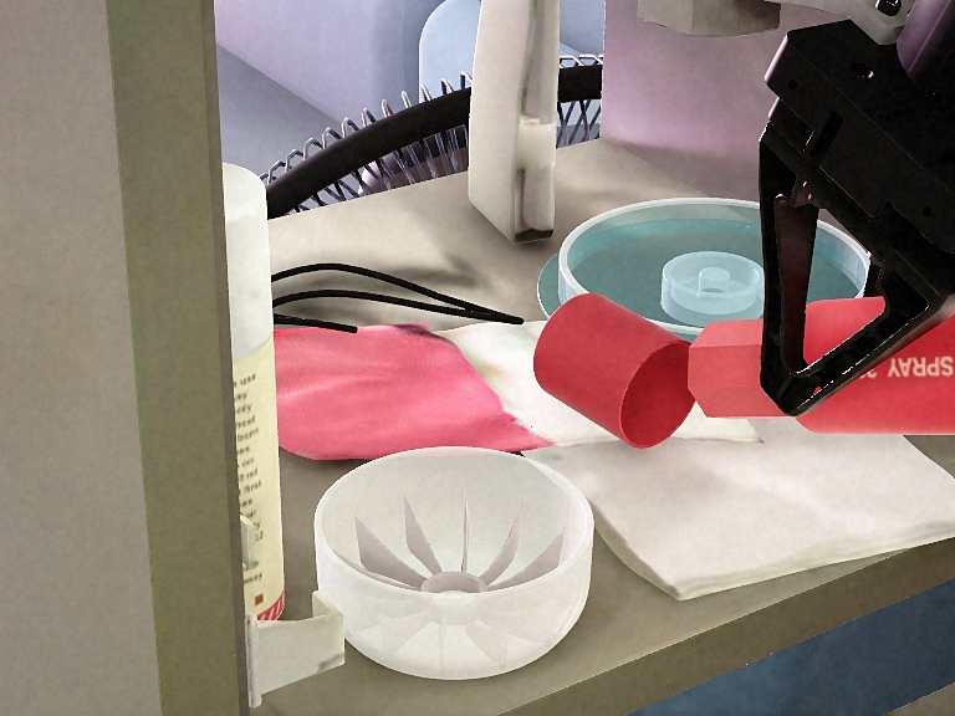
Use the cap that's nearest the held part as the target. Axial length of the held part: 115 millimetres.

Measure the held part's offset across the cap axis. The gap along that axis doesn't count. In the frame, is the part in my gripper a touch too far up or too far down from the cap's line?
up
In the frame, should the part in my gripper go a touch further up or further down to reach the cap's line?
down
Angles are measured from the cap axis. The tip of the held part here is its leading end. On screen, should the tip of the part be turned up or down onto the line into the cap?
up
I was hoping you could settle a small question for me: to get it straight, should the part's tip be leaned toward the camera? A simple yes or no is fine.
Yes
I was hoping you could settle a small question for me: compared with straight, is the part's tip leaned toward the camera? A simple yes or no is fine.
No
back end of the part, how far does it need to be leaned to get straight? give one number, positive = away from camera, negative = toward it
+14.4°
